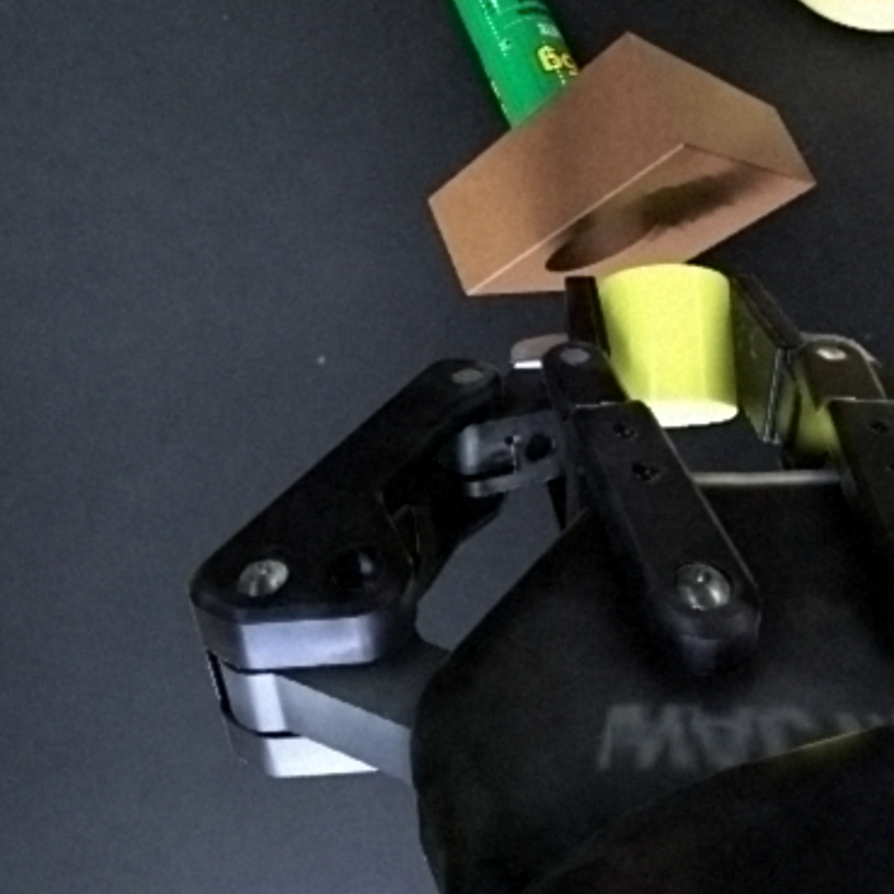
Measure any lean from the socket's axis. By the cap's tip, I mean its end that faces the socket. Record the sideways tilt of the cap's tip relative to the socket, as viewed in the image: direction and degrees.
Right, 21.3°

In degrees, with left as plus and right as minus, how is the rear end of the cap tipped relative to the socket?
+21.3°

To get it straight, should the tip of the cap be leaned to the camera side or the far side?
Lean it 8.6° to the camera side.

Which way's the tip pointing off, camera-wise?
Away from the camera.

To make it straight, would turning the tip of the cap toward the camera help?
Yes

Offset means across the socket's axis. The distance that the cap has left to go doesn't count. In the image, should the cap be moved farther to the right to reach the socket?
No

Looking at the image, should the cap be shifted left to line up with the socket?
Yes

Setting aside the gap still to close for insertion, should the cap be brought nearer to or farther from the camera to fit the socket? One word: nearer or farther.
farther

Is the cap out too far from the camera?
No

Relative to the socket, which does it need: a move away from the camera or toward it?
away
